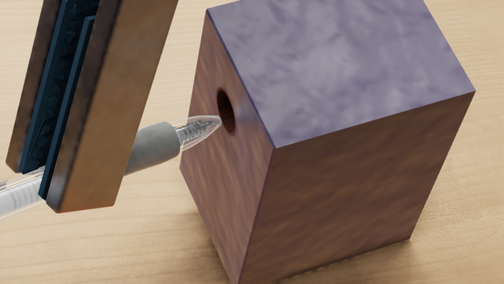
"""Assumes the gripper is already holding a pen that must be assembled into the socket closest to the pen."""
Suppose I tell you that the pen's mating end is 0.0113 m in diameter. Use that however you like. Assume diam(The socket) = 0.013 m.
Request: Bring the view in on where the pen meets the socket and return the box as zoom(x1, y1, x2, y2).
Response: zoom(70, 0, 280, 210)
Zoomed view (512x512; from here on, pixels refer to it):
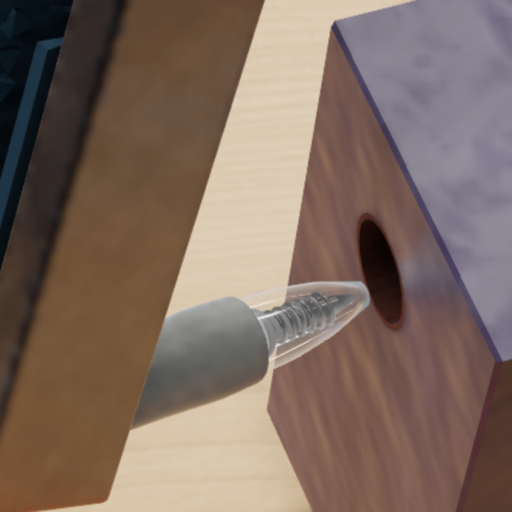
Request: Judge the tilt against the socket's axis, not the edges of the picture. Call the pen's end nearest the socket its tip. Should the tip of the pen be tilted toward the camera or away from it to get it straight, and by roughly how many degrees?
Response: Toward the camera, 15°
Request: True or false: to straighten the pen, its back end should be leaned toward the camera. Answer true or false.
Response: false
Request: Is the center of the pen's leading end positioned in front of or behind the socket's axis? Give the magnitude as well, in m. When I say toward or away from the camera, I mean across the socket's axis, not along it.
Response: 0.0037 m behind
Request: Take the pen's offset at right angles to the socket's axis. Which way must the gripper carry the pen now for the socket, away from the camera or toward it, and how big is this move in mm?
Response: Toward the camera, 3.7 mm.
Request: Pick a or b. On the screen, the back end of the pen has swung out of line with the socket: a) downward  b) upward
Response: a
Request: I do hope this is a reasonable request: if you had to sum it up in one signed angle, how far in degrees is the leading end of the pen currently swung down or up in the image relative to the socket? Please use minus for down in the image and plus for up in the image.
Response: +4°
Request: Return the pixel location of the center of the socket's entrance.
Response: (380, 271)
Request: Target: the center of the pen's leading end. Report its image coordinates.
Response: (361, 294)
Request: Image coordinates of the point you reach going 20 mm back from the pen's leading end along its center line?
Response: (226, 345)
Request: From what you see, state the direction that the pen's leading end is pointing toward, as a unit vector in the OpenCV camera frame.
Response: [0.78, -0.31, 0.55]
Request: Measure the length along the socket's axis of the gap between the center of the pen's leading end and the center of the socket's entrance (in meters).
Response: 0.0018
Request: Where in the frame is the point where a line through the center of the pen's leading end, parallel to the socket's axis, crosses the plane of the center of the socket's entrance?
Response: (375, 290)
